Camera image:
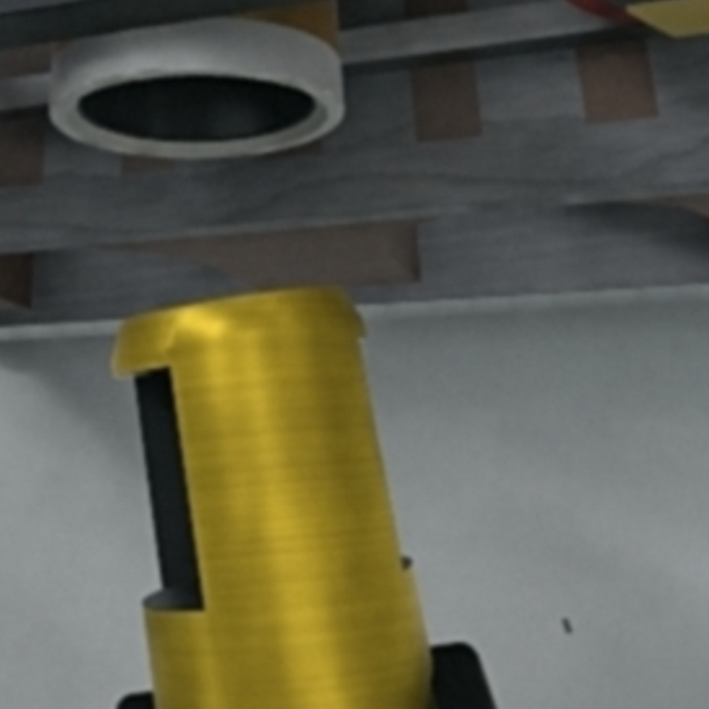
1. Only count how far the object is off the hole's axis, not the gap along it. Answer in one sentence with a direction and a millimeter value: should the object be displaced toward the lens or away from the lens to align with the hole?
It should be displaced 5 mm away from the lens.
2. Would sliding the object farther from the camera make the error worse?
No
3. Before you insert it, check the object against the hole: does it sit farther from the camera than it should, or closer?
Closer
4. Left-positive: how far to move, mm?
4 mm
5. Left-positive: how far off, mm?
-4 mm
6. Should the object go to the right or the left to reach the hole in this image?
The left
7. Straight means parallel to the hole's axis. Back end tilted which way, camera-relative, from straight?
Away from the camera.
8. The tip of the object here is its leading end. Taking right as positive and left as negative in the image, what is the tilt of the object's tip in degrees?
-7.9°
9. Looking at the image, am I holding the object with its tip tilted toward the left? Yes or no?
Yes
